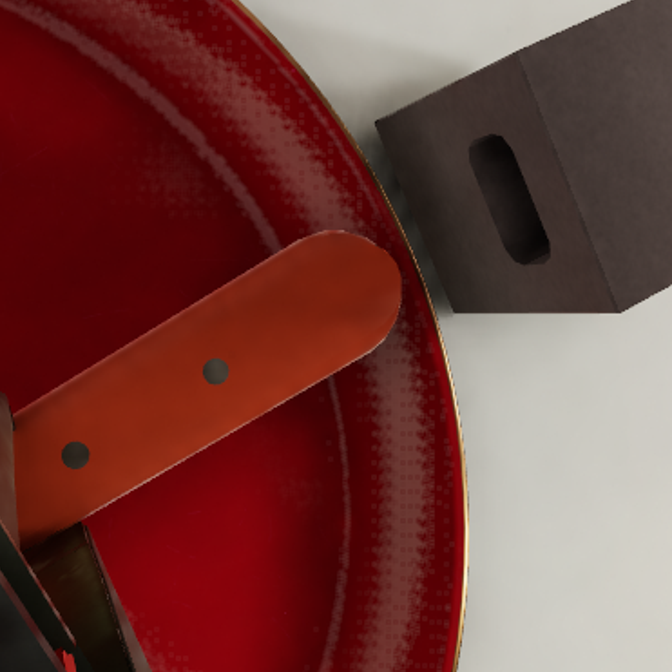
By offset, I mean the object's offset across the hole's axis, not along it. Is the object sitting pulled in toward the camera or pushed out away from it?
Pushed out away from the camera, 4.5 mm.
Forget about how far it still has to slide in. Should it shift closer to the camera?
Yes
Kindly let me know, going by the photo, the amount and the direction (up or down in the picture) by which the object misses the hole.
Down, 0.6 mm
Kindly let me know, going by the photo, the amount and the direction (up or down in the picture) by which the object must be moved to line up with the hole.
Up, 0.6 mm
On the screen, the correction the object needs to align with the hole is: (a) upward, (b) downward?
(a) upward
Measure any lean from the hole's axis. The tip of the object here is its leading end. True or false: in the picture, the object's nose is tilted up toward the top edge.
True
